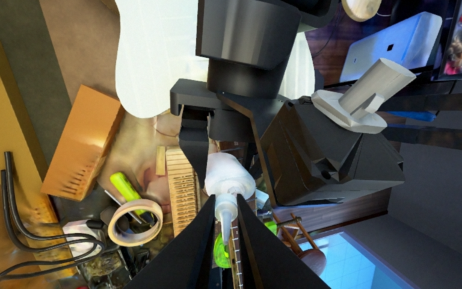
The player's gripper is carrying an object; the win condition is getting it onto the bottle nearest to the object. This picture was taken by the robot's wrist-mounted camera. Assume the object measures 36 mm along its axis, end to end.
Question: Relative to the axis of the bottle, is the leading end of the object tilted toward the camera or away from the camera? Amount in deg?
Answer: away, 7°
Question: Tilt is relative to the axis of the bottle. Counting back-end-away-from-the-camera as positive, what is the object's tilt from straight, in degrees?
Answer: -7 degrees
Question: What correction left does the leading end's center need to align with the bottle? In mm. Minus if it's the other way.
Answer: -9
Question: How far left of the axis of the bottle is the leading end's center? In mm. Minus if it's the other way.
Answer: 9
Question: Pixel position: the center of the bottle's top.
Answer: [236, 198]
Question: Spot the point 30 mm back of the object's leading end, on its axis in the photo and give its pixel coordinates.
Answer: [225, 234]
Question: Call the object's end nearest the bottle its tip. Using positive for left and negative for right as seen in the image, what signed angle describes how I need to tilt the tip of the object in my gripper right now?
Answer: 10°
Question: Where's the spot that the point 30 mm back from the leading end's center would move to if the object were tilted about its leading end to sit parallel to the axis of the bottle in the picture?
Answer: [237, 236]
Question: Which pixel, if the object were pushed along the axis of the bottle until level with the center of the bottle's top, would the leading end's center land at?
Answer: [225, 199]
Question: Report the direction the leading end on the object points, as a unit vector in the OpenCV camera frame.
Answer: [-0.02, -0.17, 0.99]
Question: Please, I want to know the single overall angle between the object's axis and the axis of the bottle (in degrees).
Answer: 12°
